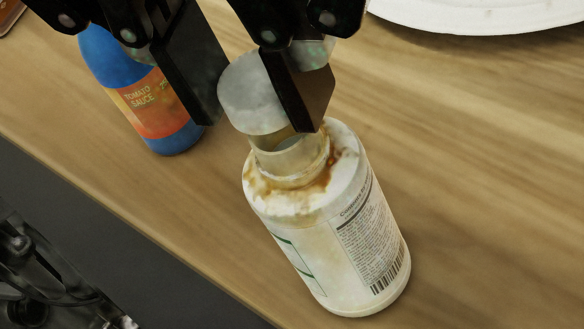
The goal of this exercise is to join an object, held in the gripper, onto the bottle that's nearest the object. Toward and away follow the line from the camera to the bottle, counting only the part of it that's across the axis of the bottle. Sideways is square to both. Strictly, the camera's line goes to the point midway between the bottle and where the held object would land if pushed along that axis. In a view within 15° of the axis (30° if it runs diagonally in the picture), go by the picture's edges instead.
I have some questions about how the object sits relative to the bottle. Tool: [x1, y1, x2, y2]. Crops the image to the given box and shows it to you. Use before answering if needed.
[230, 50, 370, 190]
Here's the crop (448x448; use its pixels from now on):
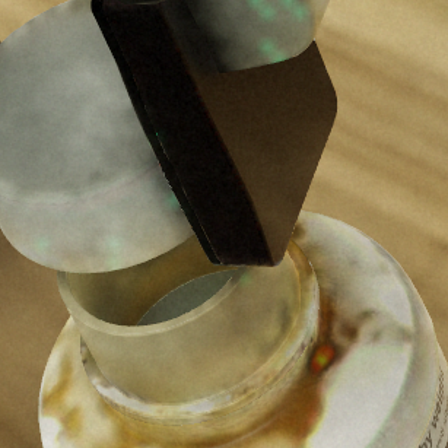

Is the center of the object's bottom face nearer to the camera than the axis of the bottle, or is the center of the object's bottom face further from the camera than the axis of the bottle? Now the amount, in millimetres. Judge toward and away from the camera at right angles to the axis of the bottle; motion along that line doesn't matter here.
7.0 mm further

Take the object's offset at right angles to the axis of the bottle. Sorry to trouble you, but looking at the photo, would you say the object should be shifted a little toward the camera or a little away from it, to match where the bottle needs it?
toward

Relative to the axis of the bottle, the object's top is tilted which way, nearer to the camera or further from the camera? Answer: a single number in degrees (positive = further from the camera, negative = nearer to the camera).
0.2

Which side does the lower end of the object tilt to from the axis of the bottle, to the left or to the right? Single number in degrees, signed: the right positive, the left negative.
0.1
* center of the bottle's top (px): (157, 246)
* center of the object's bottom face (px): (123, 165)
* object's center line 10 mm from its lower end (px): (86, 98)
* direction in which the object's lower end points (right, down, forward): [0.33, 0.58, 0.75]
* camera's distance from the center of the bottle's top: 26.3 cm
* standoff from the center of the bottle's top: 5.0 mm
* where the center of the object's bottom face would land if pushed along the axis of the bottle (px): (141, 197)
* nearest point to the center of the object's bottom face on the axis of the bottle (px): (139, 214)
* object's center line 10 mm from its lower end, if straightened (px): (87, 99)
